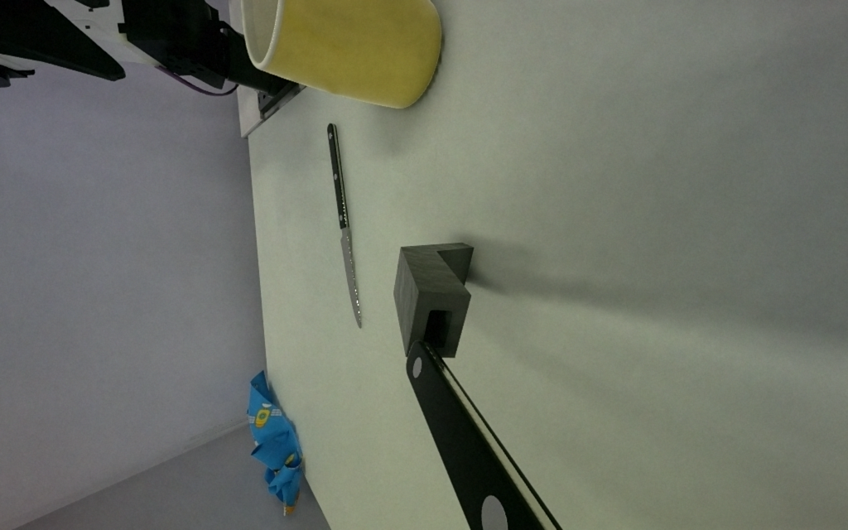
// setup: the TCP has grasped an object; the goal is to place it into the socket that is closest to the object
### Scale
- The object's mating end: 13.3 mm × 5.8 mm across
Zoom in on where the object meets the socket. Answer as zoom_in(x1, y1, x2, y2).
zoom_in(330, 280, 550, 500)
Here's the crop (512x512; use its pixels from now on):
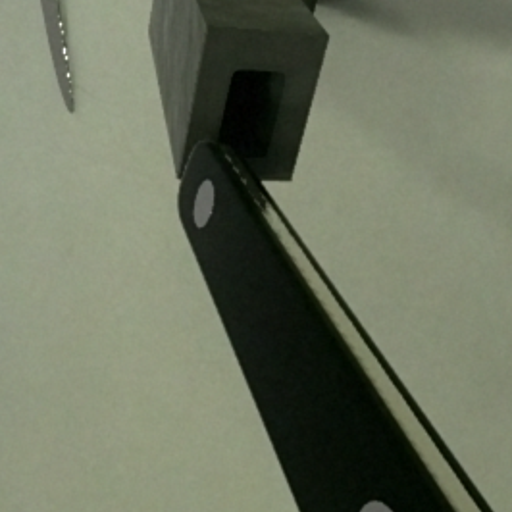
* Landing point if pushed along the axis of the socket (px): (196, 155)
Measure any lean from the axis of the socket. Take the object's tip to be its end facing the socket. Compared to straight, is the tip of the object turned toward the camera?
No
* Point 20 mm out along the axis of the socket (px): (287, 201)
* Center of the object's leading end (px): (199, 165)
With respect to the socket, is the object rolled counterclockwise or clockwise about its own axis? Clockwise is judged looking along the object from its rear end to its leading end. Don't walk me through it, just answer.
Clockwise
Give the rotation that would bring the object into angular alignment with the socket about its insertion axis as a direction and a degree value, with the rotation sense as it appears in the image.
anticlockwise 14 deg
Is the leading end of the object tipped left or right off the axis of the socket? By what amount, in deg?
8° left
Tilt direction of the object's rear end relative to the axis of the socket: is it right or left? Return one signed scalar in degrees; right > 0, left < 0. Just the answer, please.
8
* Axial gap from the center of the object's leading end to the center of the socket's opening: 2.6 mm
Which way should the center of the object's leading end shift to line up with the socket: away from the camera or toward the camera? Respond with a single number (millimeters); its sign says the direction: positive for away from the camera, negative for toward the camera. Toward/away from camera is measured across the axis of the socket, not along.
-4.0
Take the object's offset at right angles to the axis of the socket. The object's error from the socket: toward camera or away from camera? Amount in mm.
Away from camera, 4.0 mm.
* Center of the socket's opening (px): (250, 115)
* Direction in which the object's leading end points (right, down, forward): [-0.29, -0.16, 0.94]
